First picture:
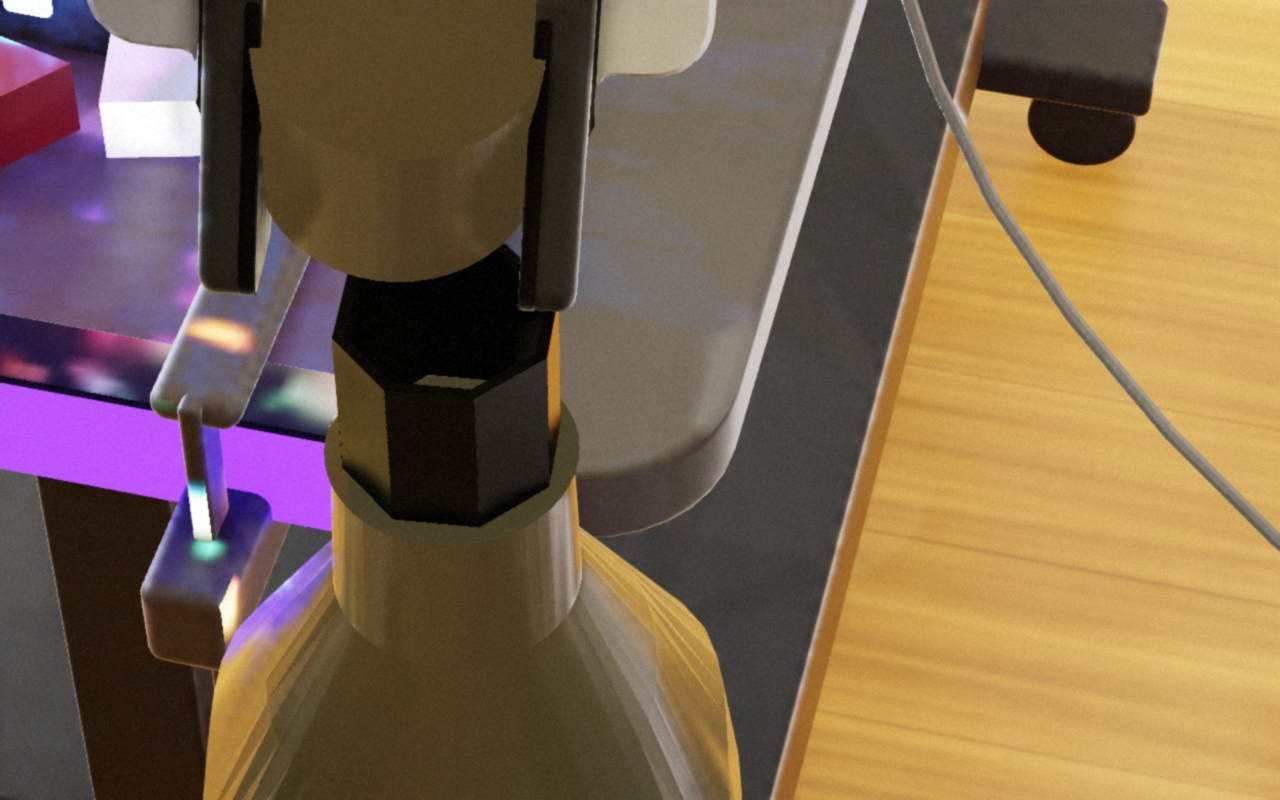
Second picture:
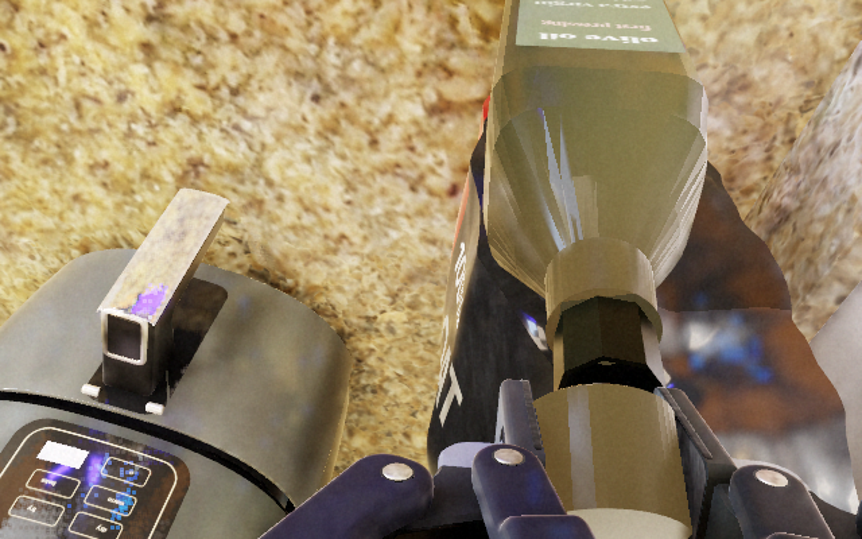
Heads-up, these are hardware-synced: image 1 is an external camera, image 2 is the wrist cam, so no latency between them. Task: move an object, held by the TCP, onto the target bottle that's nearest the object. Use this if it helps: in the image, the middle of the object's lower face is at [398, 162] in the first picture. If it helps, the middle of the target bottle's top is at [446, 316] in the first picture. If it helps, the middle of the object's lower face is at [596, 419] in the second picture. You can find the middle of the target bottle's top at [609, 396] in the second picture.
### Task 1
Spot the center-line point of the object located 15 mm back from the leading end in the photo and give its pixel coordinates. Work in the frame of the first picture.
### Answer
[398, 88]

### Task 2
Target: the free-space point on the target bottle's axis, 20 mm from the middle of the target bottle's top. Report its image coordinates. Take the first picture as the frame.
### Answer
[440, 190]

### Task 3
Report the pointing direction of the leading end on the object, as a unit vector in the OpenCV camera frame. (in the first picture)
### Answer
[-0.06, 0.48, 0.87]

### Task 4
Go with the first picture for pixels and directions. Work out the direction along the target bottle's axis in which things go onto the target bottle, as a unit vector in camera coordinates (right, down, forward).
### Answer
[-0.01, 0.68, 0.74]

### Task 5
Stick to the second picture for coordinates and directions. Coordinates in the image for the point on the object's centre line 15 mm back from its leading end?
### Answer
[602, 486]

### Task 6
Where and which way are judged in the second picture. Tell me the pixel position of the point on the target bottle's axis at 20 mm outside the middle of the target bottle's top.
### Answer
[616, 464]

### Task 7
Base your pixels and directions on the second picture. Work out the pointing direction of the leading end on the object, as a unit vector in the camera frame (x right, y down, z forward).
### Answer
[0.08, -0.78, 0.63]

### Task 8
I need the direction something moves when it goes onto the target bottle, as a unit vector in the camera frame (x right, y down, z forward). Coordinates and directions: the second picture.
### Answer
[0.13, -0.60, 0.79]

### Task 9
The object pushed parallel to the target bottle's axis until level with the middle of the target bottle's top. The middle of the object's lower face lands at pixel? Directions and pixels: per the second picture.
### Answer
[593, 367]

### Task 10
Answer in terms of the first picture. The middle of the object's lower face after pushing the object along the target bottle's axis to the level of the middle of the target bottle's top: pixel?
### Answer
[403, 260]

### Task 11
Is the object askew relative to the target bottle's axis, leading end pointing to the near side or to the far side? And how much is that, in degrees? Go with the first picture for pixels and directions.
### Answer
14 degrees to the far side

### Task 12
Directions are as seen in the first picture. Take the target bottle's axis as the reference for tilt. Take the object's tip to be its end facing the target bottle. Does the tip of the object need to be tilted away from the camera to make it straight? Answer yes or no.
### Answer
no

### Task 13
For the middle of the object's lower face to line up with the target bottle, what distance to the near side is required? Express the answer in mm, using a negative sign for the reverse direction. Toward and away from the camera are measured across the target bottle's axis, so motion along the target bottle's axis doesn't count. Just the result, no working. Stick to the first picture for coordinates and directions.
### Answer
9.3

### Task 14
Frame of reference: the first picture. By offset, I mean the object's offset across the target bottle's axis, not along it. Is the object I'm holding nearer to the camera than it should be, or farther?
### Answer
It's farther than it should be.

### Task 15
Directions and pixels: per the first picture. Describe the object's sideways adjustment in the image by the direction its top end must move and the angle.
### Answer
Left, 2°

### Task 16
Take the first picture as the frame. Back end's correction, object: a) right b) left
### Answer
b
